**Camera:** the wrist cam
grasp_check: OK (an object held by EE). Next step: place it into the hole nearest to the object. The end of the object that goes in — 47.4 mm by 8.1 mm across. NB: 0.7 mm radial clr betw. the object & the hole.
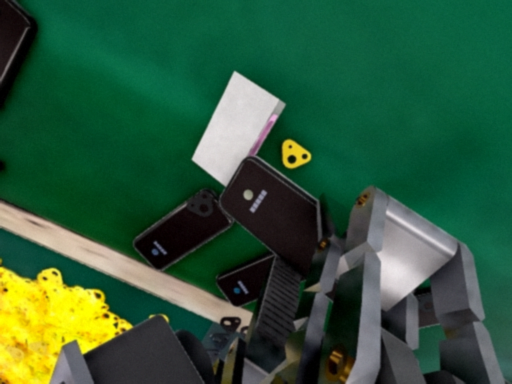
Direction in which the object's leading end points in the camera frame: [-0.77, -0.59, 0.24]
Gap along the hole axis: 1.2 mm
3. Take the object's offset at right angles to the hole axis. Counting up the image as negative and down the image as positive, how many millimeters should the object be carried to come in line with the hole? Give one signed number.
-26.9 mm
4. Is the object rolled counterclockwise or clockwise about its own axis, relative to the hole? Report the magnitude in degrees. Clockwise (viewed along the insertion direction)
3° clockwise
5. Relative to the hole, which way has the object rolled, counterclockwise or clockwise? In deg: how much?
3° clockwise
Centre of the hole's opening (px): (254, 149)
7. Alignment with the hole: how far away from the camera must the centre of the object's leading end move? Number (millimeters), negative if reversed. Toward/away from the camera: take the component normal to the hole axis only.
5.9
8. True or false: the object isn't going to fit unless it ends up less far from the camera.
False
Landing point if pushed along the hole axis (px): (230, 177)
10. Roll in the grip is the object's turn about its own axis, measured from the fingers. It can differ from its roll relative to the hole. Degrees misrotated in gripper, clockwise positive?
+4°
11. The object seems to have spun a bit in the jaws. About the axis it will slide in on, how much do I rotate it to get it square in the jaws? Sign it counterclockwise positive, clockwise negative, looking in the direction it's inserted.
4°
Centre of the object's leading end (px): (232, 178)
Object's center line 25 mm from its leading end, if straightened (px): (258, 199)
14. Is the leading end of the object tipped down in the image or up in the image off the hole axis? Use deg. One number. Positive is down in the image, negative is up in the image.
0
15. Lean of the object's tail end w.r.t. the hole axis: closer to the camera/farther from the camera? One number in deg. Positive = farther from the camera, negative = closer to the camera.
-1
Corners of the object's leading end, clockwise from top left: (243, 155), (247, 155), (221, 198), (216, 200)
